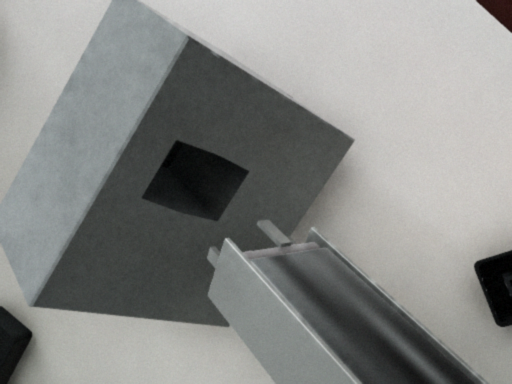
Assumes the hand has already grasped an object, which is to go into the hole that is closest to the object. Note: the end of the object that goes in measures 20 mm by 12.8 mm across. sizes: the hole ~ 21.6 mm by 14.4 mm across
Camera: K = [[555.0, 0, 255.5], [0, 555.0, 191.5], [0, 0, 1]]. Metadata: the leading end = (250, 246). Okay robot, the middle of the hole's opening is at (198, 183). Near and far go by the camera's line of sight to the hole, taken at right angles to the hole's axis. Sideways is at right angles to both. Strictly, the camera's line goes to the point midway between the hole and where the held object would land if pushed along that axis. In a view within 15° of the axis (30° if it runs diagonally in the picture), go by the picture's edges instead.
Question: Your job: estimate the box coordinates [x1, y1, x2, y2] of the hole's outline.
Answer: [139, 137, 250, 223]
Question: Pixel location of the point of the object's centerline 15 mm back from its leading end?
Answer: (299, 299)
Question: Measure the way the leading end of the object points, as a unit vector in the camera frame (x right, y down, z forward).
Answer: [-0.55, -0.51, 0.66]
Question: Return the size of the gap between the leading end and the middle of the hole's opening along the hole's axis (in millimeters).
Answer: 21
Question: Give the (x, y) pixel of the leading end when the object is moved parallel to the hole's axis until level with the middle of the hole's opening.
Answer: (194, 188)
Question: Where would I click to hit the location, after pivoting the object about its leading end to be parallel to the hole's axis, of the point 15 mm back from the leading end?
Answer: (300, 299)
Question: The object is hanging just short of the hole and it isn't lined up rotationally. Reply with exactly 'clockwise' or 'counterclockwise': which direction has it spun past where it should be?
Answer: counterclockwise
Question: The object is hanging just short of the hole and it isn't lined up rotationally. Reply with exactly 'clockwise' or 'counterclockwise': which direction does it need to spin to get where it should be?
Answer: clockwise
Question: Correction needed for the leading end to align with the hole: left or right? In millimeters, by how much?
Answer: 1 mm right
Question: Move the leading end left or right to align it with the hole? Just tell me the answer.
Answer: right
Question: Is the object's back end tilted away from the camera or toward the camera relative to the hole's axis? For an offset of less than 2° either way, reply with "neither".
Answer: neither
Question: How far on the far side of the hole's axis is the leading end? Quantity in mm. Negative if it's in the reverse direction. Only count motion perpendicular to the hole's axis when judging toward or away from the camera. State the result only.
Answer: 0
